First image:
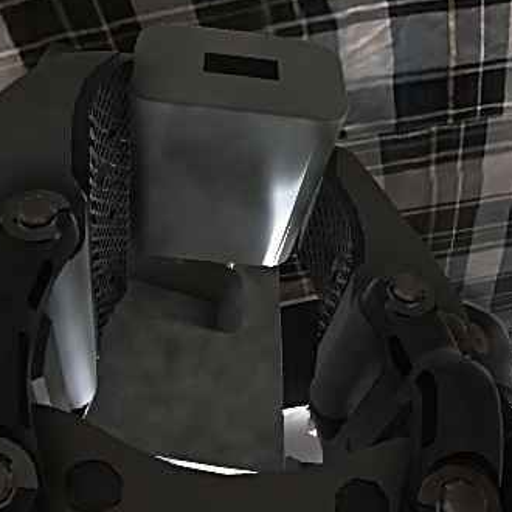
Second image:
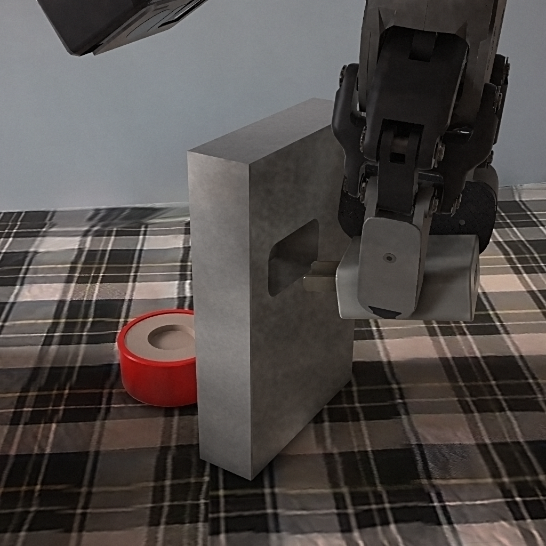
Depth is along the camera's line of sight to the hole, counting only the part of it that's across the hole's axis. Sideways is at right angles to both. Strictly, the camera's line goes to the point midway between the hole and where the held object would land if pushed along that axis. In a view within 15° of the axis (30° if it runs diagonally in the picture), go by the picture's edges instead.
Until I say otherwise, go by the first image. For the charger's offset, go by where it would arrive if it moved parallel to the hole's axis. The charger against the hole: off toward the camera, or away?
away
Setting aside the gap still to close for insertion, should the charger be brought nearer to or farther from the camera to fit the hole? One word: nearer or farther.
nearer
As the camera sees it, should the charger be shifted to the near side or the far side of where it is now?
the near side
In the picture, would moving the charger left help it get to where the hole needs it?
Yes
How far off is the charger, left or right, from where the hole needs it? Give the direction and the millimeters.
3 mm right
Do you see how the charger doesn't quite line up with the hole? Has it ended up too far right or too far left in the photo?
It's ended up too far right.
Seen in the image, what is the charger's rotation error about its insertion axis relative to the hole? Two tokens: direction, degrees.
anticlockwise 2
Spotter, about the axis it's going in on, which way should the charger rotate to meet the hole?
Clockwise
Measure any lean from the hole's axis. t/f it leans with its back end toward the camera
true
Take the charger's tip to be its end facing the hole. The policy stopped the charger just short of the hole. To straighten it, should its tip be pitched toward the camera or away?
Its tip should be pitched toward the camera.
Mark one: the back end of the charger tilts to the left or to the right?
left
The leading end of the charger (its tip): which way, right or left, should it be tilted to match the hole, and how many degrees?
Left, 11°
